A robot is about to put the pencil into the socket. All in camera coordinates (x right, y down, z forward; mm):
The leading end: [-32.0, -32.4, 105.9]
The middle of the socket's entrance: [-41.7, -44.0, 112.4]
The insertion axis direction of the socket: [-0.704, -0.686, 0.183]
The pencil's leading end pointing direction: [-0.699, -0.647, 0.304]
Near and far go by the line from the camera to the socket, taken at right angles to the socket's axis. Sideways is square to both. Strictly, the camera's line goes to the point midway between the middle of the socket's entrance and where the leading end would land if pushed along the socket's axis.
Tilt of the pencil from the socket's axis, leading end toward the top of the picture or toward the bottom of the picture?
down

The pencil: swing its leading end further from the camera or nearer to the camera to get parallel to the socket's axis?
nearer

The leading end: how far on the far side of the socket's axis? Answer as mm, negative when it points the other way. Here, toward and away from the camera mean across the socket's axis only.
-3.7
